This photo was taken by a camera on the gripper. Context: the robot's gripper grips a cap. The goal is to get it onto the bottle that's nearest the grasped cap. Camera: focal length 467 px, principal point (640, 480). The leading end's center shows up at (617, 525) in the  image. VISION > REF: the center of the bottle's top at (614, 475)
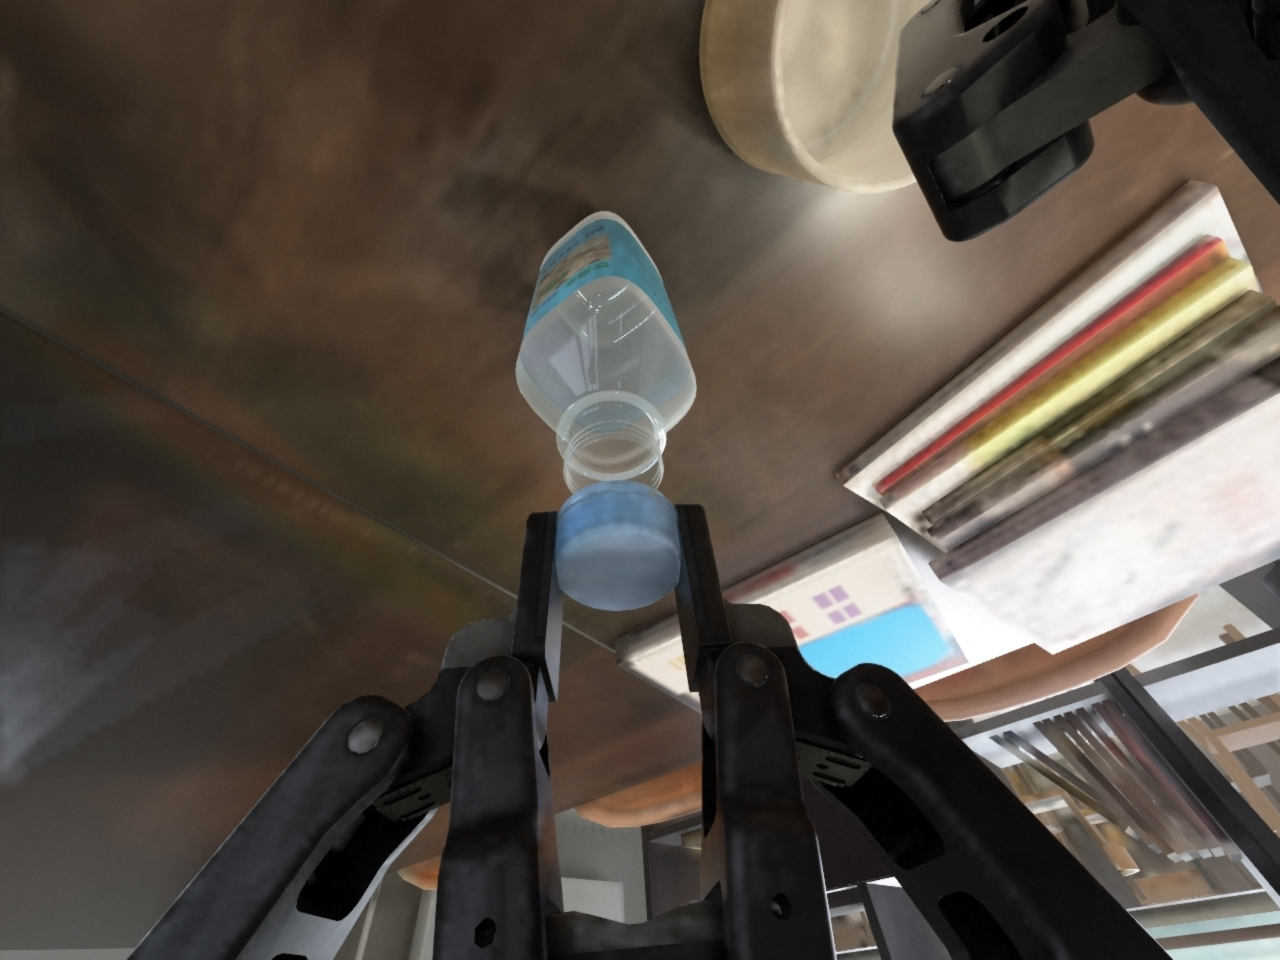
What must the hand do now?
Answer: Tilt the cap's rear end 3 degrees further from the camera, pivoting on its leading end. Shift the cap 6 mm nearer to the camera. Then slide it straight on.

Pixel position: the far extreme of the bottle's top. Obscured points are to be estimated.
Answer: (616, 511)

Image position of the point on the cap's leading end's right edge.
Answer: (677, 522)

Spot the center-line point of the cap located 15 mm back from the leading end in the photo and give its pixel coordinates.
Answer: (618, 571)

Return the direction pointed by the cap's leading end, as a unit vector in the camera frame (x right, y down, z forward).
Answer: [-0.06, -0.63, 0.78]

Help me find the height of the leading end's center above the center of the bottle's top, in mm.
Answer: 13 mm

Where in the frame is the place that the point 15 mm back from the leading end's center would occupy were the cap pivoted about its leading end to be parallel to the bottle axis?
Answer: (620, 573)

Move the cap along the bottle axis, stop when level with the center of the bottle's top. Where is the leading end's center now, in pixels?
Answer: (615, 492)
